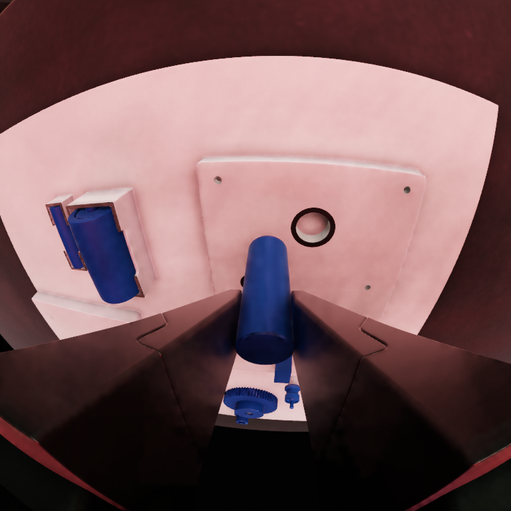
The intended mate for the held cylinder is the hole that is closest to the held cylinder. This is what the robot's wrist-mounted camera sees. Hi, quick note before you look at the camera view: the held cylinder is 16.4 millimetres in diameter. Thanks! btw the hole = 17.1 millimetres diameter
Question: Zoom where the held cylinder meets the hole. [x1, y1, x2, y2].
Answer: [160, 180, 410, 430]
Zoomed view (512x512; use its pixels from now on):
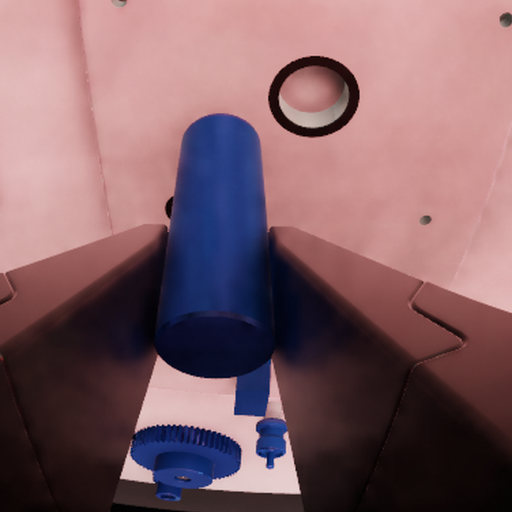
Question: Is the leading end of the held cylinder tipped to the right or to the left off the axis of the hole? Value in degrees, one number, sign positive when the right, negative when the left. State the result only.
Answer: -3.4
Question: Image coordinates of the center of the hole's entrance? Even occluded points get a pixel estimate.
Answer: (314, 98)
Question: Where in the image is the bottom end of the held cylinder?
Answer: (221, 146)
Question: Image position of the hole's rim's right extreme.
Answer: (349, 98)
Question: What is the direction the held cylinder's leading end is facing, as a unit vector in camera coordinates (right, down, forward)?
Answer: [0.05, -0.57, 0.82]
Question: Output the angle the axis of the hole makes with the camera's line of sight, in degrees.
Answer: 28.8°
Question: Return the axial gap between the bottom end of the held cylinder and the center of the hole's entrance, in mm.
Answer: 21.6 mm
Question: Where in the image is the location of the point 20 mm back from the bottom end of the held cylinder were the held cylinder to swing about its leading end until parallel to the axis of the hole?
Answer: (212, 210)
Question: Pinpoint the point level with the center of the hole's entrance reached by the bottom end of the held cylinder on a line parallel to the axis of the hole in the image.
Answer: (227, 96)
